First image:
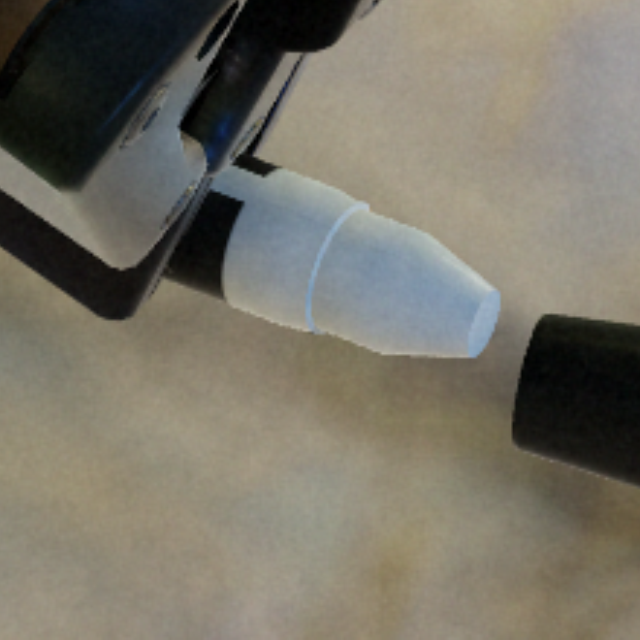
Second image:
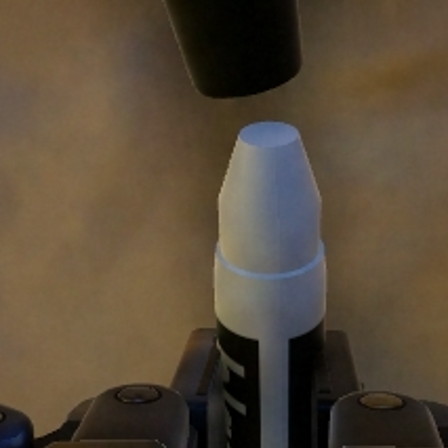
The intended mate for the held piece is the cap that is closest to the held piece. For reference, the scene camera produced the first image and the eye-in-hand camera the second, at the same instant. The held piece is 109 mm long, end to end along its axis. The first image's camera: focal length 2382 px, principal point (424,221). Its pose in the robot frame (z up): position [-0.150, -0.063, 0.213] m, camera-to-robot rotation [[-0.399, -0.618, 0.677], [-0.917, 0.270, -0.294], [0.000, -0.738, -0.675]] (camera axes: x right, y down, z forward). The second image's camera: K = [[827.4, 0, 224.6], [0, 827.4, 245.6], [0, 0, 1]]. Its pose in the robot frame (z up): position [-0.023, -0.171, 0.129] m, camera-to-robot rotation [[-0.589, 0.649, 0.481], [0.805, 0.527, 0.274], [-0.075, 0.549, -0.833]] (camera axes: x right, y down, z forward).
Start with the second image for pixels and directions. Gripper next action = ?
Swing the held piece's back end 11° to the right, pivoting on its leading end. Shift the held piece 1.0 mm to the left and 10.1 mm away from the viewer. Then slide it straight in.
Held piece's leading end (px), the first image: (484,323)
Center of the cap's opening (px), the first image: (530,381)
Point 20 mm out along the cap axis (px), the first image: (363,344)
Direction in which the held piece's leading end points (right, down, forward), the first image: [0.88, 0.33, -0.34]
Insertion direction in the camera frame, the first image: [0.95, 0.20, -0.23]
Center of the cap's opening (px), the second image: (248,74)
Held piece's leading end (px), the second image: (268,133)
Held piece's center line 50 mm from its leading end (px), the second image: (271,409)
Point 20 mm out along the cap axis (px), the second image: (274,195)
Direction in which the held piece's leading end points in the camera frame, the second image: [-0.04, -0.84, -0.54]
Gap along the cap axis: 4.9 mm
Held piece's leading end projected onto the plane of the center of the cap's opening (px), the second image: (261,100)
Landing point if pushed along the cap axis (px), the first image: (527,333)
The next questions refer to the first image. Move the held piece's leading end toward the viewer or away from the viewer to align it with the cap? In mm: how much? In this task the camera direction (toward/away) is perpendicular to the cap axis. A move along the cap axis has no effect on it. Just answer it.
Away, 8.7 mm
